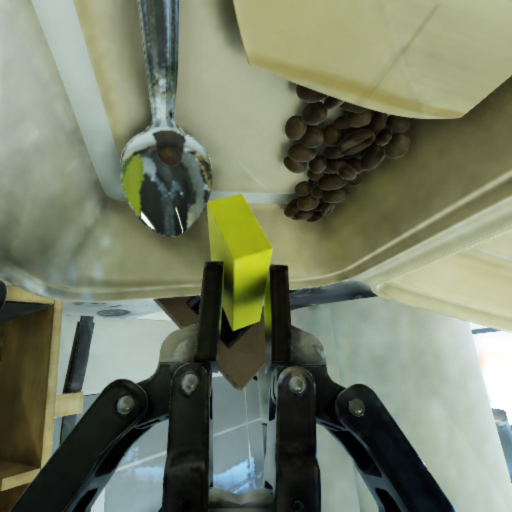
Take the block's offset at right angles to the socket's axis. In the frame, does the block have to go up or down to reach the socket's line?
It has to go down in the frame.
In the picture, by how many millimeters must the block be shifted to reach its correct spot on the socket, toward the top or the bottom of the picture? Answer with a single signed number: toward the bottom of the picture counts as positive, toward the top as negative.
+1.5 mm
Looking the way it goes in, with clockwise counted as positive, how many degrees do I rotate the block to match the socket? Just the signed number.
-24
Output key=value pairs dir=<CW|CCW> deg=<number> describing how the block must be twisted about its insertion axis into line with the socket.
dir=CCW deg=24
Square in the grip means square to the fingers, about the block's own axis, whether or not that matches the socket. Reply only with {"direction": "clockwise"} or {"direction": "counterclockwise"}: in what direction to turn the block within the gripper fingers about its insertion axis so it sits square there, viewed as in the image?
{"direction": "clockwise"}
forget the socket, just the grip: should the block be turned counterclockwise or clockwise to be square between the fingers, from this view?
clockwise
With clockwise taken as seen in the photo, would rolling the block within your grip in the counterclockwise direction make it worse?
Yes
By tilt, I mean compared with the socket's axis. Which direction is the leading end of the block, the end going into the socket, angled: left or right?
right
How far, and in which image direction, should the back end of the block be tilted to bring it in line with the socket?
7° to the right
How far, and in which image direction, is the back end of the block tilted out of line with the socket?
7° to the left
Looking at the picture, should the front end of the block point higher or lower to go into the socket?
higher
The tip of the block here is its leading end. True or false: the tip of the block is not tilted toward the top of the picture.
True
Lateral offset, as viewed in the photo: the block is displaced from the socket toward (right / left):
Right
